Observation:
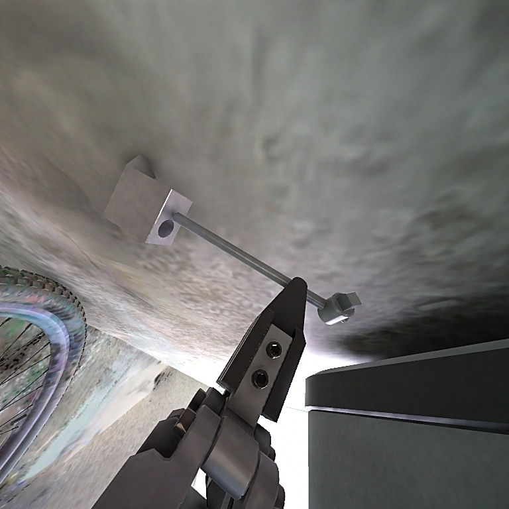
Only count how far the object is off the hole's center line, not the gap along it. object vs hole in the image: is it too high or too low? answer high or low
high
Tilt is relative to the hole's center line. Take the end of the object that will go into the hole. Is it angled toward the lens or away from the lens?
Toward the lens
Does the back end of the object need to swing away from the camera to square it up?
No
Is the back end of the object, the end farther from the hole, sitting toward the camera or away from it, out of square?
Away from it
